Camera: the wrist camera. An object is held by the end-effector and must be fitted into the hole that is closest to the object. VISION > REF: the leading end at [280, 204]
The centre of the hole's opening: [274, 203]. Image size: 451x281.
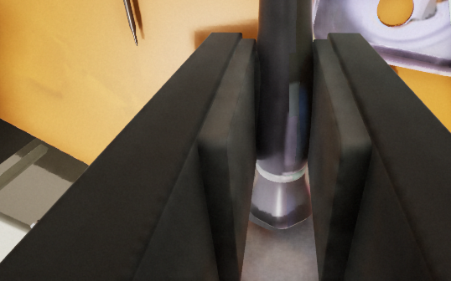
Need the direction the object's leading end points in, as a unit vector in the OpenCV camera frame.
[0.01, 0.85, 0.53]

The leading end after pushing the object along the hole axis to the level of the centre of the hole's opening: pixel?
[280, 218]

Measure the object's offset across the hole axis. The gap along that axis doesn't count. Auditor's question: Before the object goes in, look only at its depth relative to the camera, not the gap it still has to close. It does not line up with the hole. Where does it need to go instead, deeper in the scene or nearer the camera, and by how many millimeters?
Deeper in the scene, 6 mm

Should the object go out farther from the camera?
Yes

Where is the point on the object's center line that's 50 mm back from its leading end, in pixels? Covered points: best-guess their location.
[284, 22]

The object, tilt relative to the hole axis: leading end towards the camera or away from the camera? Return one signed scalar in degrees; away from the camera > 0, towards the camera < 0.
+3.9

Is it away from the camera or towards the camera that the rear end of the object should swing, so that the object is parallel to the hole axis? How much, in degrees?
away, 3.9°

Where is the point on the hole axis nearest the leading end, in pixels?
[274, 190]

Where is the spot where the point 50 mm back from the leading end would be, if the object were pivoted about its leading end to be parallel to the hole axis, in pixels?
[285, 18]

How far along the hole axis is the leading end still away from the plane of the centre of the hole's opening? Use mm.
5 mm

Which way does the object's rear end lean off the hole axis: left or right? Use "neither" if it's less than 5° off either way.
neither
